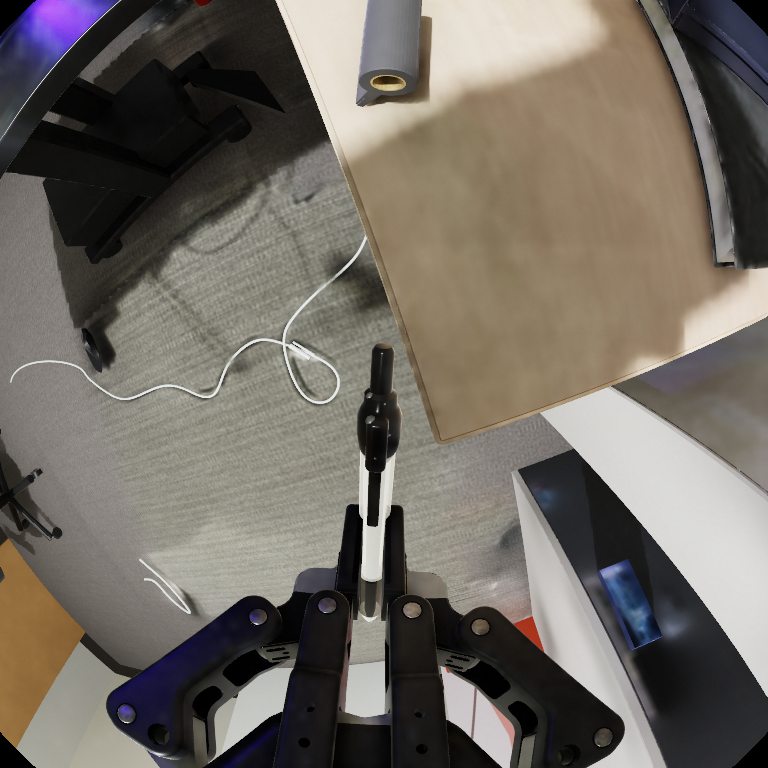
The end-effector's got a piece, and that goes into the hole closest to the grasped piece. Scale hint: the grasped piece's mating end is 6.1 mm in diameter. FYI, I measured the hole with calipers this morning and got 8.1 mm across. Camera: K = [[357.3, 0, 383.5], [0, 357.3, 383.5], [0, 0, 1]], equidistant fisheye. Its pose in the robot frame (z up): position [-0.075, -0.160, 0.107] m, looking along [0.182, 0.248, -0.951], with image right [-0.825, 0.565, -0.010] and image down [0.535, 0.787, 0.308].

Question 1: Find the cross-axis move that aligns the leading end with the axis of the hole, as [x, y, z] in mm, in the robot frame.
[2.5, -1.9, 1.1]
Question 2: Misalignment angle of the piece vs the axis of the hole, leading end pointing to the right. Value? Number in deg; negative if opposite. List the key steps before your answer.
Leading end at (383, 345)
50 mm back along its center line: (375, 490)
If it were straight, that would be at (373, 503)
The difference has a component of 1.7 px to the right
At about 3.11 px/mm, that's 1.7 / 3.11 = 0.5 mm
Its back end leans asin(0.5 / 50) = 1° that way, so its leading end points to the left
=> -1
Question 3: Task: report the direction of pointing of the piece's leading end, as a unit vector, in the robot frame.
[-0.60, -0.79, 0.13]
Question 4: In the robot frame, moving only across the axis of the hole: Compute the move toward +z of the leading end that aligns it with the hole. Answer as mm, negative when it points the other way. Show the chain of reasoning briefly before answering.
Move to the right ≈ -3.2 mm, along [-0.79, 0.61, -0.02]
Move away from the viewer ≈ -1.0 mm, along [0.01, -0.01, -1.00]
z: -3.2 × -0.02 + -1.0 × -1.0 = 1.1 mm
=> 1.1
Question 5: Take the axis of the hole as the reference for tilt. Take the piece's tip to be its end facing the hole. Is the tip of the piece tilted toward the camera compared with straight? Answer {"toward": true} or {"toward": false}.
{"toward": true}
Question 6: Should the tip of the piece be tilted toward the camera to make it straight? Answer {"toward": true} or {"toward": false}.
{"toward": false}
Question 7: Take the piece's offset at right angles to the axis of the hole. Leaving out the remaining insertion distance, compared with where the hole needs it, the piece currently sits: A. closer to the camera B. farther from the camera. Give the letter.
B
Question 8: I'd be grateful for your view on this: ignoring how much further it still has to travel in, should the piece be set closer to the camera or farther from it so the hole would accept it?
closer
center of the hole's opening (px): (388, 83)
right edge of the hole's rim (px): (403, 84)
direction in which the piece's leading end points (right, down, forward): [0.05, -0.90, -0.43]
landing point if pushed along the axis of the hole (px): (400, 85)
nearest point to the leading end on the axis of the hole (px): (371, 345)
